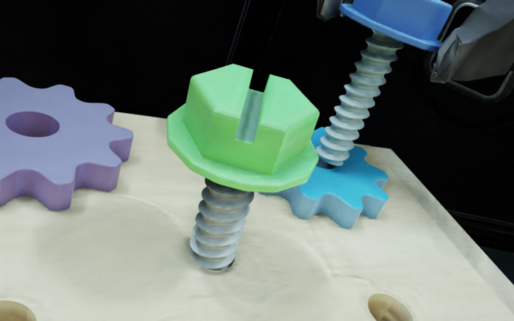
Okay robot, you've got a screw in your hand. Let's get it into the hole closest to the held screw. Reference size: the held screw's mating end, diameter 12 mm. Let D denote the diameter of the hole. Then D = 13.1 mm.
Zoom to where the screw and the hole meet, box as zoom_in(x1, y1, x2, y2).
zoom_in(240, 60, 420, 240)
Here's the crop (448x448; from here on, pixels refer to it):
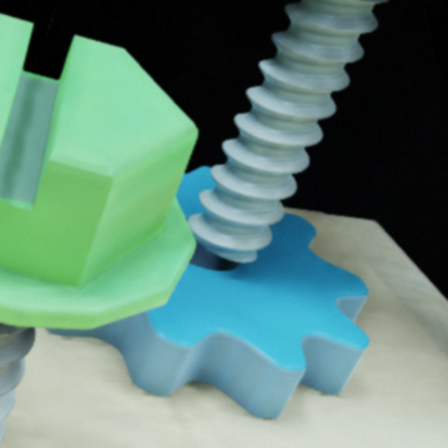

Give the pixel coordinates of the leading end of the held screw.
(218, 243)

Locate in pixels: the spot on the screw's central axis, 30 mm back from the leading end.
(311, 48)

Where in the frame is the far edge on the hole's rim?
(206, 224)

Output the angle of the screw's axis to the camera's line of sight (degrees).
68°

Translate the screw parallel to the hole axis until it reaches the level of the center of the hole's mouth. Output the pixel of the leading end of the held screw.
(214, 253)

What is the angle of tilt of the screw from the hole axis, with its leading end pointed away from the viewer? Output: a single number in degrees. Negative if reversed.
-4

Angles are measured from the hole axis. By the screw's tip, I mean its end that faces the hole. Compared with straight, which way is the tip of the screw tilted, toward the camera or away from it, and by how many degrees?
Toward the camera, 4°
